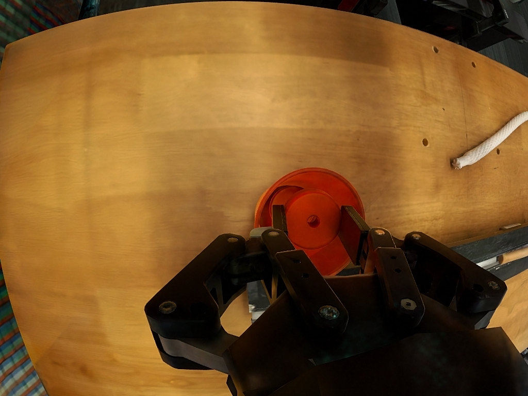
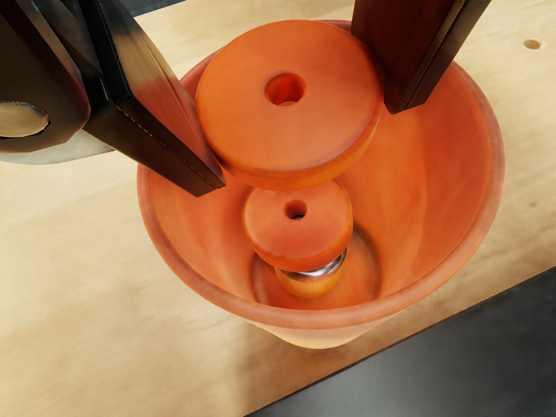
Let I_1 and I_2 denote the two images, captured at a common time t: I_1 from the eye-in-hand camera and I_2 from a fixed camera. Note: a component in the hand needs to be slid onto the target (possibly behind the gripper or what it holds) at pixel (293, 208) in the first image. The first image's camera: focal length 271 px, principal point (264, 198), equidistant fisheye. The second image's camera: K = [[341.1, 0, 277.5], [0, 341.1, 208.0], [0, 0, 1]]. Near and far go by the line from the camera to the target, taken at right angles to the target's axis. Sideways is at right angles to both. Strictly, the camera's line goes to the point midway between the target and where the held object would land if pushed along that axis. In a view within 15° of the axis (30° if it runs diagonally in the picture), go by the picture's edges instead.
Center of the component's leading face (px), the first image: (310, 216)
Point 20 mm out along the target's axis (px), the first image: (299, 211)
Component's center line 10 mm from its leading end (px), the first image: (313, 221)
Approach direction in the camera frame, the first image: [-0.13, -0.07, 0.99]
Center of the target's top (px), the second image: (295, 209)
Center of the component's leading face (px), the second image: (289, 116)
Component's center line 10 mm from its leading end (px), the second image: (282, 86)
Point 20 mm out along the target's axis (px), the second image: (292, 176)
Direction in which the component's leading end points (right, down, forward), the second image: [0.17, 0.34, 0.92]
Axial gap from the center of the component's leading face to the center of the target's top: 44.2 mm
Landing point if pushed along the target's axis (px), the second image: (298, 209)
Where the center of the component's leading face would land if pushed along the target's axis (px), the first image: (294, 209)
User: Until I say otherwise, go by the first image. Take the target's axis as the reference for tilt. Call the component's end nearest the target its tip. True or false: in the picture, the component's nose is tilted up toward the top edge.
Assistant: True
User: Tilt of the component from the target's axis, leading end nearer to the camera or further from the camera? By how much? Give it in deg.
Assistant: Further, 3 deg
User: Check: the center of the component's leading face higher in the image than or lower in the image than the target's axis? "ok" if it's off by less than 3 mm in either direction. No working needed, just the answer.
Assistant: ok
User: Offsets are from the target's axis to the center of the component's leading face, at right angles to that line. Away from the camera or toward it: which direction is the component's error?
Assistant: Away from the camera.
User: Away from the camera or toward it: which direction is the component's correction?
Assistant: Toward the camera.
